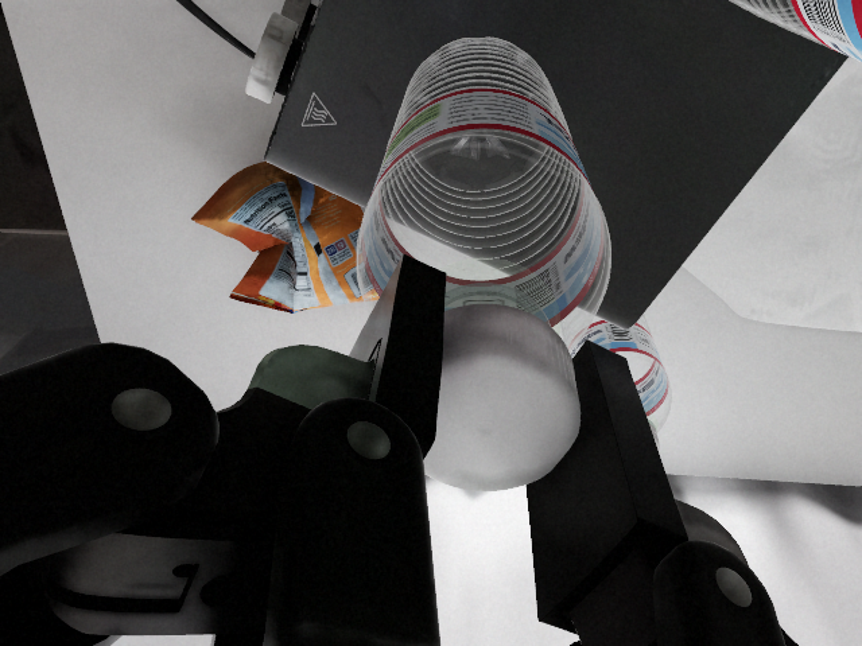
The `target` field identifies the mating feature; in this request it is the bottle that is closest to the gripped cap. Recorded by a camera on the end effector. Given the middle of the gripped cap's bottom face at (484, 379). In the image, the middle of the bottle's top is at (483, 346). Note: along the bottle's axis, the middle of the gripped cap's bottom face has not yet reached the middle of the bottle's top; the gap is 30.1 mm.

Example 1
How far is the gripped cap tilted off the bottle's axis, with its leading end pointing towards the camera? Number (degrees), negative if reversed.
0
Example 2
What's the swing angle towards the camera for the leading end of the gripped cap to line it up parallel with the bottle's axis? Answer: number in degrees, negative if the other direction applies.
0
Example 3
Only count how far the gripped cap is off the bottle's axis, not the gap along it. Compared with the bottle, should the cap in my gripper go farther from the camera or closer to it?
It should go farther from the camera.
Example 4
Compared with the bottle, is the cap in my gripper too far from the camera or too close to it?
It's too close to the camera.
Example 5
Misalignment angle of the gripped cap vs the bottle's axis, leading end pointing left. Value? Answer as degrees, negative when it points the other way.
0
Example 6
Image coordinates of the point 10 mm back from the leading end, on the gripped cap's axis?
(484, 422)
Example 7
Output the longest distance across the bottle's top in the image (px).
139 px
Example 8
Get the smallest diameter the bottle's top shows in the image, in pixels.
112 px
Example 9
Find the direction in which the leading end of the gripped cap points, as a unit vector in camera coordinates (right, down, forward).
[0.05, -0.54, 0.84]
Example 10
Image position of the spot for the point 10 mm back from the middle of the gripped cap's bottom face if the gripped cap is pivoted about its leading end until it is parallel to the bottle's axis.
(484, 423)
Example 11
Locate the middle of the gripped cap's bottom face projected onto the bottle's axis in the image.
(484, 449)
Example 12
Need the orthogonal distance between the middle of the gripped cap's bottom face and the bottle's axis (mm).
14 mm
